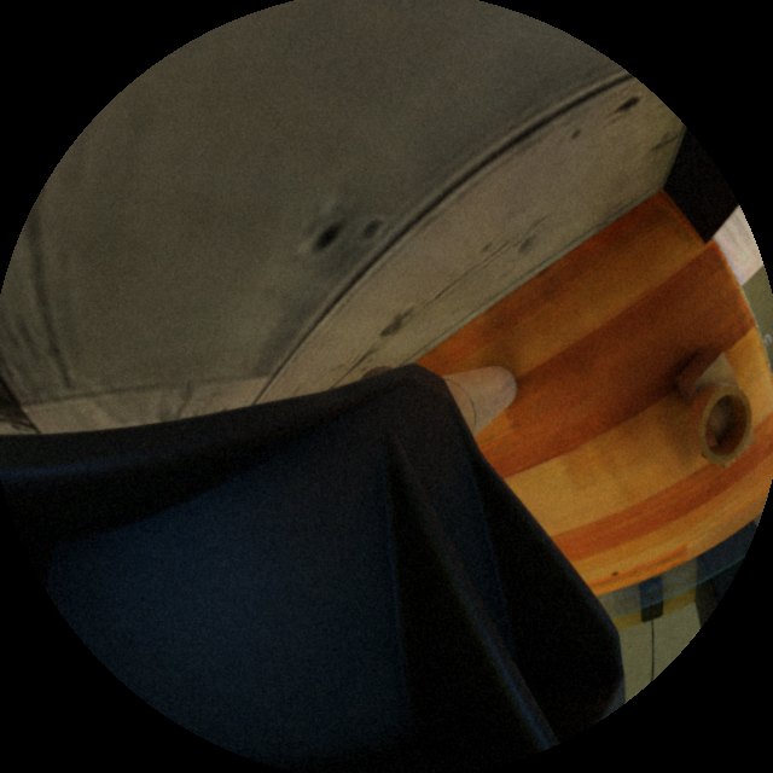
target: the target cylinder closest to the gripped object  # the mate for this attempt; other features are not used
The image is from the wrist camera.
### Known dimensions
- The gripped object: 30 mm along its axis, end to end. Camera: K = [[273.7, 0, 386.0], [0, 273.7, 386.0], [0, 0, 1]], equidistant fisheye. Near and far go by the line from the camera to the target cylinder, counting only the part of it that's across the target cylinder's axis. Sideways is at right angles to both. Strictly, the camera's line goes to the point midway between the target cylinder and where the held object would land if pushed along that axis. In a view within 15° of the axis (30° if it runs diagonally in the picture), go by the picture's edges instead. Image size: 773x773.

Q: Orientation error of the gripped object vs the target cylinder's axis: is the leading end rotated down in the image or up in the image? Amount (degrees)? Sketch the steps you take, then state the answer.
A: Leading end at (438, 420)
10 mm back along its center line: (420, 419)
If it were straight, that would be at (424, 427)
The difference has a component of 9.0 px up in the image
At about 3.1 px/mm, that's 9.0 / 3.1 = 2.9 mm
Its tail end leans asin(2.9 / 10) = 17° that way, so its leading end points down in the image
Answer: down, 17°
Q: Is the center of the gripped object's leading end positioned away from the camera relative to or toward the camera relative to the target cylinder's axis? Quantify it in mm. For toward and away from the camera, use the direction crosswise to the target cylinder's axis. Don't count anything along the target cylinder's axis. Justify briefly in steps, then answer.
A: Leading end at (438, 420), target cylinder at (439, 416)
Gap along the axis ≈ 7.5 mm
Pushed straight on, it lands at (447, 416)
Its miss has a component of 7.3 px toward the camera
Scale that way ≈ 2.34 px/mm
Offset = 7.3 / 2.34 = 3.1 mm
Answer: toward, 3.1 mm
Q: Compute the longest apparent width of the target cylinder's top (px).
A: 77 px
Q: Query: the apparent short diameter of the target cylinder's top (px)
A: 68 px
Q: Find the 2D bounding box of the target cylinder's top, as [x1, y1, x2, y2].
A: [406, 377, 476, 453]
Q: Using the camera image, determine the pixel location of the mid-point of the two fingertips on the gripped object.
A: (389, 405)
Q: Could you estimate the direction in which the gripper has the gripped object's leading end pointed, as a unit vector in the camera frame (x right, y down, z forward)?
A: [0.72, 0.13, 0.68]
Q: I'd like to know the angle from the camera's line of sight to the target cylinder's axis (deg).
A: 29°
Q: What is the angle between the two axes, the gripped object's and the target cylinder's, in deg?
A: 17°
